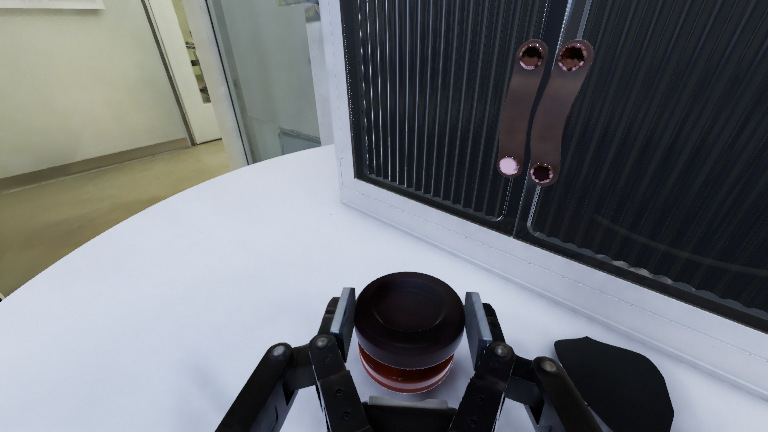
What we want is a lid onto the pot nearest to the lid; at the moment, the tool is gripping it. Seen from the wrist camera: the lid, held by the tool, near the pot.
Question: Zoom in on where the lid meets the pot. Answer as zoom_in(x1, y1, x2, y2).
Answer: zoom_in(310, 232, 510, 432)
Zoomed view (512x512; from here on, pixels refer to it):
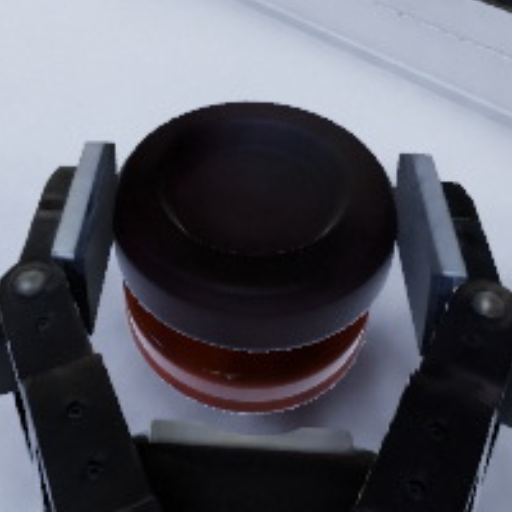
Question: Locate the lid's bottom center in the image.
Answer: [251, 233]
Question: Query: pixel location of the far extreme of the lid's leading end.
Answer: [254, 144]
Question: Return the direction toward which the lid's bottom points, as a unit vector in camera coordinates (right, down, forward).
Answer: [0.03, 0.89, 0.45]
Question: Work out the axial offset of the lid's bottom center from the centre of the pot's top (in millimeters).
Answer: 18.7 mm
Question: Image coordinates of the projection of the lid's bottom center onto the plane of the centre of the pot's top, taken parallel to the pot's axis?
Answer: [250, 283]
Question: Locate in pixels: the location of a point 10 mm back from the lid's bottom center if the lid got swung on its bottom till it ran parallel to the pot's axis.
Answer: [252, 204]
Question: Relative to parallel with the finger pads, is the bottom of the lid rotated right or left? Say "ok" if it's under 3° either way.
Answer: ok
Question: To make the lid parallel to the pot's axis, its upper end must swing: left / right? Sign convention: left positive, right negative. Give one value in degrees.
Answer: -1
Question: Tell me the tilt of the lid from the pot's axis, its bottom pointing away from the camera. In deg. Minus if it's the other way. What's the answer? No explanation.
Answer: -5
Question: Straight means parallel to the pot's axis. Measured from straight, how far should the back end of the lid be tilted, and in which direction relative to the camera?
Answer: 5°, toward the camera
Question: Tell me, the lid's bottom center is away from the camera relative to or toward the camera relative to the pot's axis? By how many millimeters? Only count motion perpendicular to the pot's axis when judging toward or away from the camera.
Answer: Toward, 6.9 mm
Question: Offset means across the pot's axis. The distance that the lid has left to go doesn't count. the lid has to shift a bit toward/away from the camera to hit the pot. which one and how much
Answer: away, 6.9 mm
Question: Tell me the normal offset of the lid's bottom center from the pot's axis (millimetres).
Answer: 7.0 mm
